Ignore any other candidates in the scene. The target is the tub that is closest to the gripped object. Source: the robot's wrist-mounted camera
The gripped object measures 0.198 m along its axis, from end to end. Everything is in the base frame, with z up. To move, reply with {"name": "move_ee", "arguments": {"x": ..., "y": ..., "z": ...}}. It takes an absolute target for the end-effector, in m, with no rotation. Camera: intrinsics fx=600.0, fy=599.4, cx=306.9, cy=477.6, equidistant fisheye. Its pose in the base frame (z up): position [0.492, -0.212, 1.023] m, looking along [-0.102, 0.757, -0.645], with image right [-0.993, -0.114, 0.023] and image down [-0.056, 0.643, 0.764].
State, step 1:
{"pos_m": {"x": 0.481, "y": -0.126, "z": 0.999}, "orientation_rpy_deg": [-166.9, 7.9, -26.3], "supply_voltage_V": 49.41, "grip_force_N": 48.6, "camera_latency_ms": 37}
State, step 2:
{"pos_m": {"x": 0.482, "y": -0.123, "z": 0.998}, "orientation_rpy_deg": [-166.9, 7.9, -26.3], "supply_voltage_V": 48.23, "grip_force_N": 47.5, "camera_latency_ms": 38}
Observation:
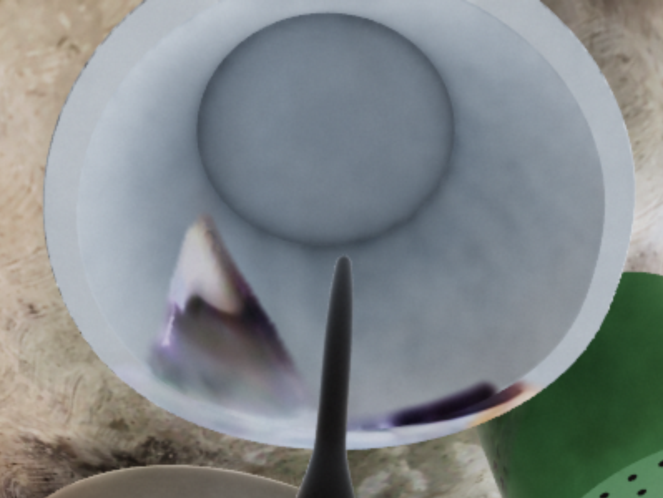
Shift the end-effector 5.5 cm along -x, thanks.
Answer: {"name": "move_ee", "arguments": {"x": 0.427, "y": -0.123, "z": 0.998}}
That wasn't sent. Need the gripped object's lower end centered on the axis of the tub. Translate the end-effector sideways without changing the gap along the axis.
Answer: {"name": "move_ee", "arguments": {"x": 0.480, "y": -0.123, "z": 0.998}}
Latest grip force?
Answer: 47.5 N
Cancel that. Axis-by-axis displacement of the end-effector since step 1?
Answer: {"x": 0.001, "y": 0.003, "z": -0.001}
